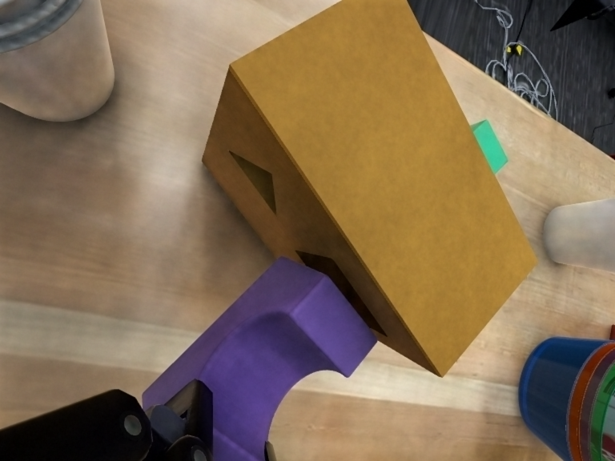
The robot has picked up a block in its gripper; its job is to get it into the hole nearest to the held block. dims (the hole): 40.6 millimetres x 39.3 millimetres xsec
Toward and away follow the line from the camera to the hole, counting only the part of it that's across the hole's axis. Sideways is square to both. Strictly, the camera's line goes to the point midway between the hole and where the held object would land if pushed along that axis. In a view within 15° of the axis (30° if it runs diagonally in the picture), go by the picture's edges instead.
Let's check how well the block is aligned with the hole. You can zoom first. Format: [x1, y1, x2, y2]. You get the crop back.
[150, 191, 420, 461]
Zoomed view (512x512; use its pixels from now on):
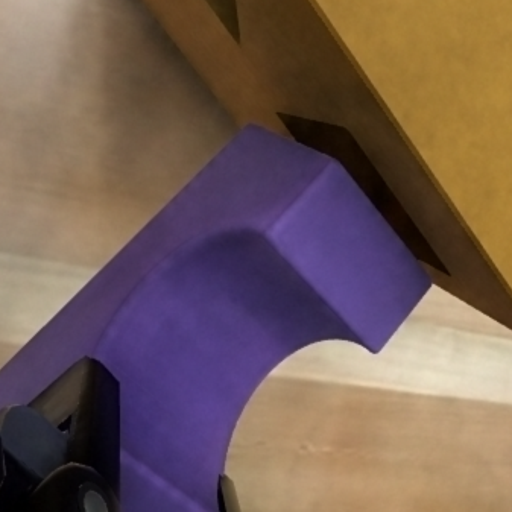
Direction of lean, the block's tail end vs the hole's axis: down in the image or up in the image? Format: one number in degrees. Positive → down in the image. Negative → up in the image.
5
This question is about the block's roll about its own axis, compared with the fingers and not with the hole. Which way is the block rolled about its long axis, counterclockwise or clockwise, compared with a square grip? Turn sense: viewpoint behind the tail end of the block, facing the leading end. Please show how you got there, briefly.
Across its leading end, its midline runs from (287, 135) to (380, 248)
Square in the fingers, that would run from (281, 133) to (388, 252)
So it's rolled about 9° clockwise
Final answer: clockwise
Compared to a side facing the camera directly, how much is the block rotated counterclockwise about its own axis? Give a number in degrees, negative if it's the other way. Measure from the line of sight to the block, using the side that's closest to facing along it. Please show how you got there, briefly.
Across its leading end, its midline runs from (287, 135) to (380, 248)
Square to the camera, that would run from (274, 136) to (402, 256)
So it's rolled about 35° clockwise
Final answer: -35
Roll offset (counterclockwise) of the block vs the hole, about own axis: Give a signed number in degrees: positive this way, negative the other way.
-8
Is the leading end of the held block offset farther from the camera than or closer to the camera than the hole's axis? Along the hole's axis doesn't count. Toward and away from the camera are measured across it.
closer
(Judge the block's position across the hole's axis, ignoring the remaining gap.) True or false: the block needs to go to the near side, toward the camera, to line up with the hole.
False
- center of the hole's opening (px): (354, 185)
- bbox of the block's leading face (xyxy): [249, 119, 438, 283]
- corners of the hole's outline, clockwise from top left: (274, 111), (346, 127), (453, 278), (359, 226)
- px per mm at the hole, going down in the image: 4.5
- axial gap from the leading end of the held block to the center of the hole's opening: 5.0 mm
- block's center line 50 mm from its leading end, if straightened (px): (150, 367)
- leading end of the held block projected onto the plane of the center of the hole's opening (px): (353, 179)
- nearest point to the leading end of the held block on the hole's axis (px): (338, 200)
